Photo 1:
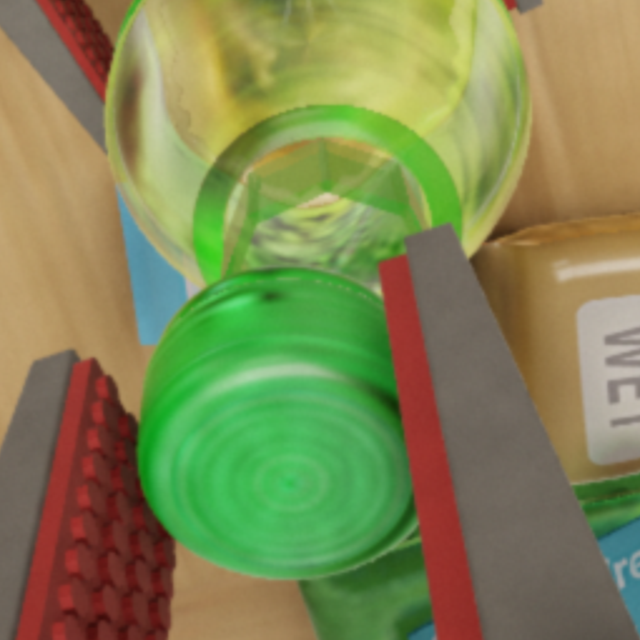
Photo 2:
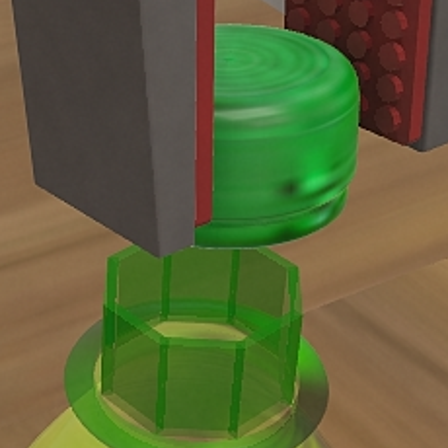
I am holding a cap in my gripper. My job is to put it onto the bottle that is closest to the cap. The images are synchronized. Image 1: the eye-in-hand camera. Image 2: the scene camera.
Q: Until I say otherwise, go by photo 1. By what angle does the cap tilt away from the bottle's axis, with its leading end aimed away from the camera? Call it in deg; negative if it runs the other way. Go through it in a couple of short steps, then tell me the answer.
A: If it were straight, the cap would be seen about 30° from end-on
It's seen about 37° from end-on
Its rear end leans 37 - 30 = 7° away from the camera, so its leading end points towards the camera
Answer: -7
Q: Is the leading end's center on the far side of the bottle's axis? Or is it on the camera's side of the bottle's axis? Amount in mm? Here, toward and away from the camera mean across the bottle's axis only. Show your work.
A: Photo 1: leading end at (285, 373), bottle at (331, 284)
Photo 2: leading end at (228, 195), bottle at (203, 285)
Let g be the gap along the axis, d the offset away from photo 1's camera, and s the offset to the right in photo 1
s ≈ -5.6 mm
In photo 1 it looks 9.0 mm out along the axis: 0.44 g + 0.9 d + 0.04 s = 9.0
In photo 2 it looks 10.9 mm out along the axis: 0.81 g + 0.54 d - 0.25 s = 10.9
Solving: g = 7.3 mm, d = 6.7 mm
Answer: Far side, 6.7 mm
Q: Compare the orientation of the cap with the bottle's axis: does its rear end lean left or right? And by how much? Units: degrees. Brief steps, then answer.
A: Leading end at (285, 373)
10 mm back along its center line: (288, 434)
If it were straight, that would be at (286, 423)
The difference has a component of 1.4 px right
At about 10.06 px/mm, that's 1.4 / 10.06 = 0.1 mm
Its rear end leans asin(0.1 / 10) = 1° that way, so its leading end points left
Answer: Right, 1°
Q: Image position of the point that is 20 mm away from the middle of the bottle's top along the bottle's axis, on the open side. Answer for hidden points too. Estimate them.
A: (341, 375)
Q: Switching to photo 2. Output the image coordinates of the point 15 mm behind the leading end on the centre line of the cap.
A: (228, 77)
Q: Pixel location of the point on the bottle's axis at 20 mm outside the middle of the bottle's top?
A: (213, 137)
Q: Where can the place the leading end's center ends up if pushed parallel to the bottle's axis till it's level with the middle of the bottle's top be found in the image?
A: (224, 245)
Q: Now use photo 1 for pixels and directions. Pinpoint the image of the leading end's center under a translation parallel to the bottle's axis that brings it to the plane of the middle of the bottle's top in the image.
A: (284, 340)
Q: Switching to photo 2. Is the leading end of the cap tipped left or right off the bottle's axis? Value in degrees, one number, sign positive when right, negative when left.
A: 4
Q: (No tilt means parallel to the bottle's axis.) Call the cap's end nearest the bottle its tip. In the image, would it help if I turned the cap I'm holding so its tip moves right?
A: No
